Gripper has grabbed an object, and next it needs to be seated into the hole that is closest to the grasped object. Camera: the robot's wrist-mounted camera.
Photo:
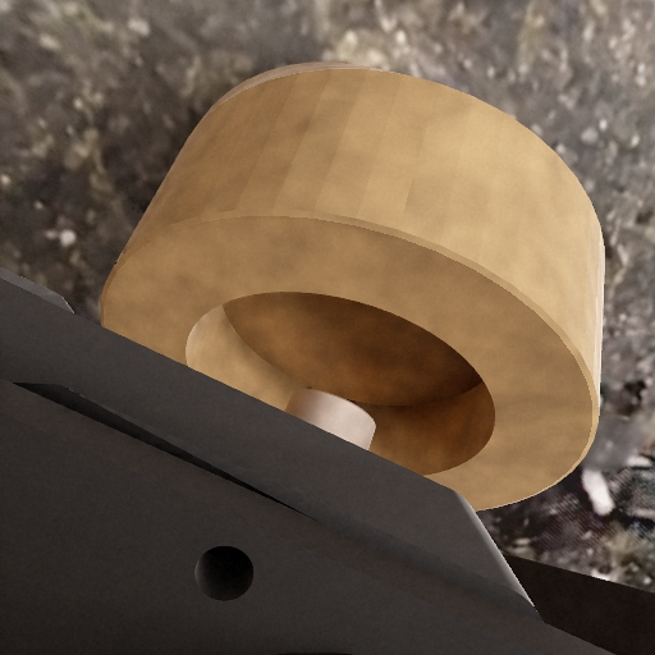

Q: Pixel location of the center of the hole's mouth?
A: (335, 398)

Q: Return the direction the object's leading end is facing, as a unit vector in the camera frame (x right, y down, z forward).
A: [0.36, -0.83, 0.43]

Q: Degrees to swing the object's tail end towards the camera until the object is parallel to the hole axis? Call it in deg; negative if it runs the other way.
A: 11

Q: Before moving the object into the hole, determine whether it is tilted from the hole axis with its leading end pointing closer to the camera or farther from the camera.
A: closer

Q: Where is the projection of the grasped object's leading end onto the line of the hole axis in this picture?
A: (324, 435)

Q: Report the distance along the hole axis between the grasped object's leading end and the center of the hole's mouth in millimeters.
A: 10.4 mm

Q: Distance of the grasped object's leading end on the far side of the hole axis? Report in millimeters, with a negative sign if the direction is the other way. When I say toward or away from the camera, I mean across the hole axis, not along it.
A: -11.9

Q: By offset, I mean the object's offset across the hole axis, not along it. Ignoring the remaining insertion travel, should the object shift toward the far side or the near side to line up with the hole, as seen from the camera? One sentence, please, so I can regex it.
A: It should shift toward the far side.

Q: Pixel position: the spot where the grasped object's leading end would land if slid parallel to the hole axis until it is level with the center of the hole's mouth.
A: (345, 371)

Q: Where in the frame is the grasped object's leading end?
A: (334, 410)

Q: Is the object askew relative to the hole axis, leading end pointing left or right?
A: right

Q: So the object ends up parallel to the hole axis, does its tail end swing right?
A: yes

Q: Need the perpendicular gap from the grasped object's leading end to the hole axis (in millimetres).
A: 11.9
